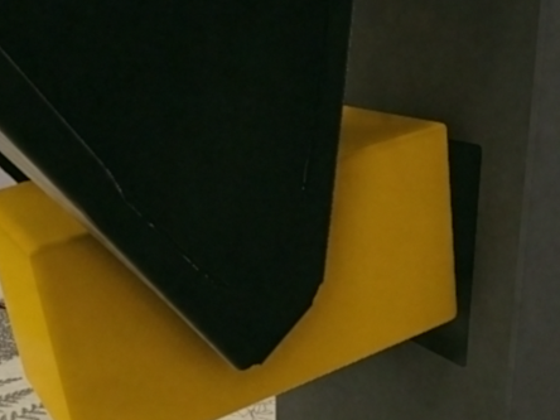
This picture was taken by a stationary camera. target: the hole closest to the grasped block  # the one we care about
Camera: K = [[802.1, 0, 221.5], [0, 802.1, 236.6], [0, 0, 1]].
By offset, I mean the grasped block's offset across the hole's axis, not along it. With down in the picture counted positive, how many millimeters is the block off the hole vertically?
-4.5 mm
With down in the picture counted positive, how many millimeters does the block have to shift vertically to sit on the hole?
4.5 mm
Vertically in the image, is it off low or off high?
High
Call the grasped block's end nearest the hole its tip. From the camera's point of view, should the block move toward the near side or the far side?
Toward the far side.
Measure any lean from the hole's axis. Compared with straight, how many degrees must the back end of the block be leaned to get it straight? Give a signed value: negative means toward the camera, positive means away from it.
-4°
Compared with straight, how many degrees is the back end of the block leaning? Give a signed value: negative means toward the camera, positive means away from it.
+4°
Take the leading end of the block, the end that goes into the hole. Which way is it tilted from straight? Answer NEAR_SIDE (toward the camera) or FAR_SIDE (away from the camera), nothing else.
NEAR_SIDE
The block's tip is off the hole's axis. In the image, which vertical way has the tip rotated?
Up
